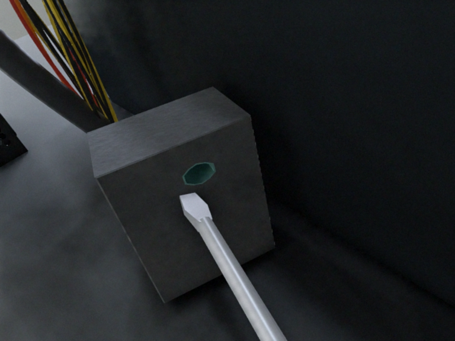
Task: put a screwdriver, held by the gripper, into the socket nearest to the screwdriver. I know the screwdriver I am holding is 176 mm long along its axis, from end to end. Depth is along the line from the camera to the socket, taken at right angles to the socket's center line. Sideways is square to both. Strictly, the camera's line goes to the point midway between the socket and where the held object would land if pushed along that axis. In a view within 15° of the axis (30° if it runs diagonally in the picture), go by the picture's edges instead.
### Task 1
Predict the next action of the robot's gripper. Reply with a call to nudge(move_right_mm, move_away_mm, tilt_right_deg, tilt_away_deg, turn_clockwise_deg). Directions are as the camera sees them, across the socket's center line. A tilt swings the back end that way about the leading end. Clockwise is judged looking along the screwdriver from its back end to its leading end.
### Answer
nudge(6.7, -4.2, -1, -10, 0)

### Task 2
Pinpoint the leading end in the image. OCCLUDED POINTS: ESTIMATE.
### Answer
(187, 195)

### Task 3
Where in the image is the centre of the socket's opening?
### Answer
(199, 173)

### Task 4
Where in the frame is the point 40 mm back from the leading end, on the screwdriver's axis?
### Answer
(250, 300)

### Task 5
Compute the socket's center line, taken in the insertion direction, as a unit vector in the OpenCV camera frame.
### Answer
[-0.39, -0.47, 0.79]

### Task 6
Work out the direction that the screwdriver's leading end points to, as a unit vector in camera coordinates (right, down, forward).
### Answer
[-0.45, -0.58, 0.68]

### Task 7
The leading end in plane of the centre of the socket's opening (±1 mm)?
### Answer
yes

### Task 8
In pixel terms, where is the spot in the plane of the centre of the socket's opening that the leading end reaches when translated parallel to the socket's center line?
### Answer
(186, 194)

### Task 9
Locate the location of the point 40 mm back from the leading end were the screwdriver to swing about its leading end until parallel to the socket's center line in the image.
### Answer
(240, 289)
